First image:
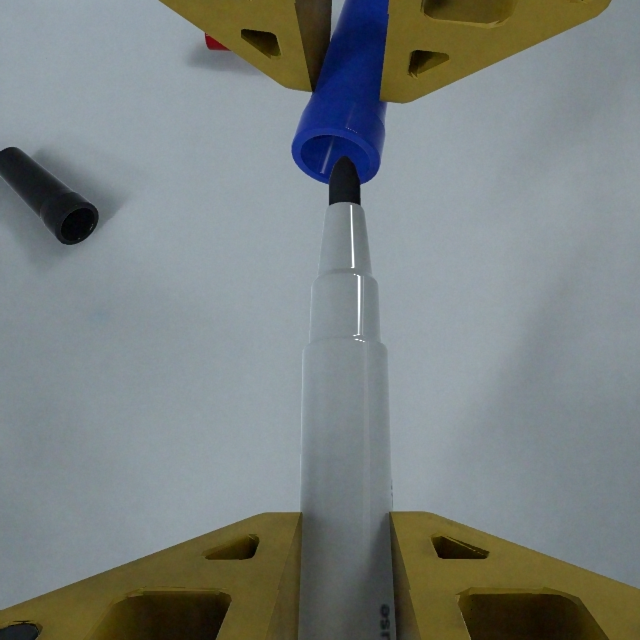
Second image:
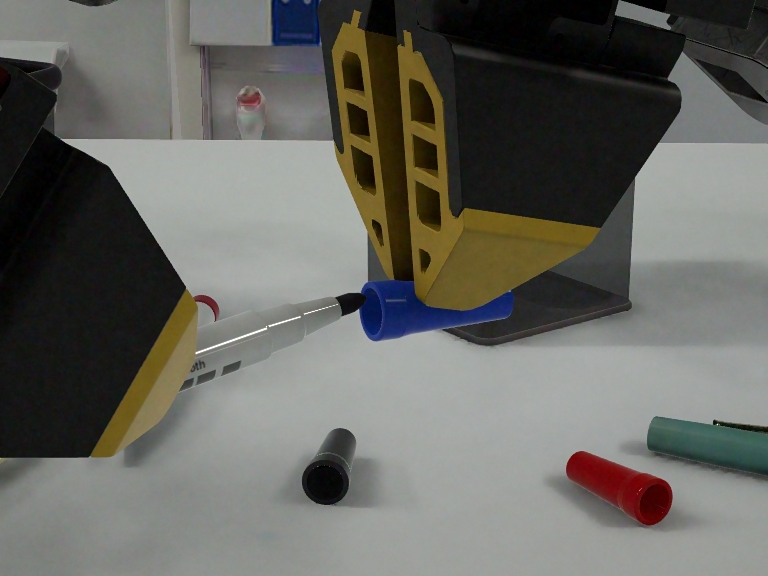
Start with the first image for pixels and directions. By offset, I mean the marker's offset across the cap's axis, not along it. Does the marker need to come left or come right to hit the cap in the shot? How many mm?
Left, 1 mm
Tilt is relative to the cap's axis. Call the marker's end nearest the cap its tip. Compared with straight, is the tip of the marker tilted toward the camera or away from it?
The tip is tilted 6° toward the camera.
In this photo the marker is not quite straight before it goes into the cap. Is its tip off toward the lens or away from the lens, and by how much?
Toward the lens, 6°
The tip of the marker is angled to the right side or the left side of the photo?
It is angled to the left side.
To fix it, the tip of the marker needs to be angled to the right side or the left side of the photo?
It needs to be angled to the right side.
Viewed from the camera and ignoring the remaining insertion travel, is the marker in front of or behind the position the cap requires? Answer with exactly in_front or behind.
in_front
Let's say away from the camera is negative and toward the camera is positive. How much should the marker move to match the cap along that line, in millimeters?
-5 mm
